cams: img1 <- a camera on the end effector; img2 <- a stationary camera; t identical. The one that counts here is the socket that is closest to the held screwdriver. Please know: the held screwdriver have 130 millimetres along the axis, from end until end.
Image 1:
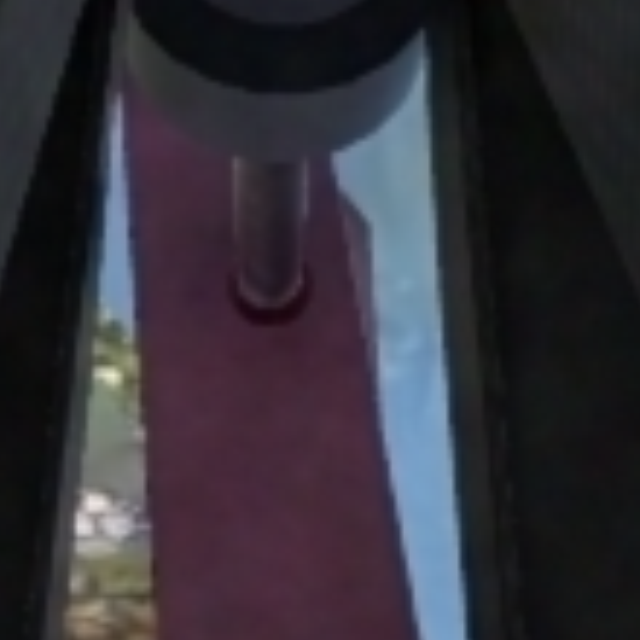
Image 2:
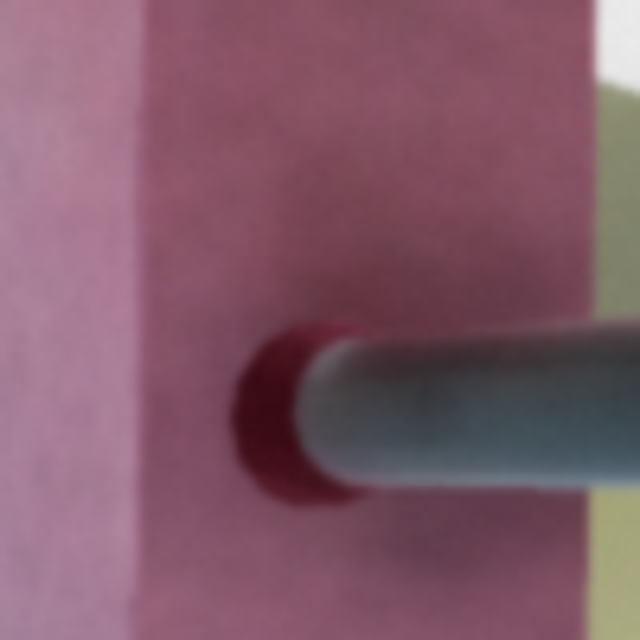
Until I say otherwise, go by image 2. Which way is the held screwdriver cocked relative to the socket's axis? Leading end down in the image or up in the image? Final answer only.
down

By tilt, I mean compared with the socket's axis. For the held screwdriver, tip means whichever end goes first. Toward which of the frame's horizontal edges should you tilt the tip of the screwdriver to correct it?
Toward the top edge
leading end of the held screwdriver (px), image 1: (268, 280)
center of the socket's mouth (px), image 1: (270, 286)
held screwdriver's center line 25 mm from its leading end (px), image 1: (276, 182)
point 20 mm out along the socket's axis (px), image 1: (272, 182)
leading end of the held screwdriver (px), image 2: (346, 411)
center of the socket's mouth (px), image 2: (322, 414)
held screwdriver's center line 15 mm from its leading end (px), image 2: (499, 406)
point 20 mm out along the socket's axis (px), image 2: (529, 482)
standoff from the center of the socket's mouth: 2.1 mm
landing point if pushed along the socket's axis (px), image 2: (327, 405)
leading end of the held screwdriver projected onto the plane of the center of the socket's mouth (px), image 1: (268, 290)

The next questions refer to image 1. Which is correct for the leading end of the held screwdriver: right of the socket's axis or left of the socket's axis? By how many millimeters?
0.2 mm left

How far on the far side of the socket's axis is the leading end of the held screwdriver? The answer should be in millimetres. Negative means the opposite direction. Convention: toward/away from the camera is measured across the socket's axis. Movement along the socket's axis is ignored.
-0.4
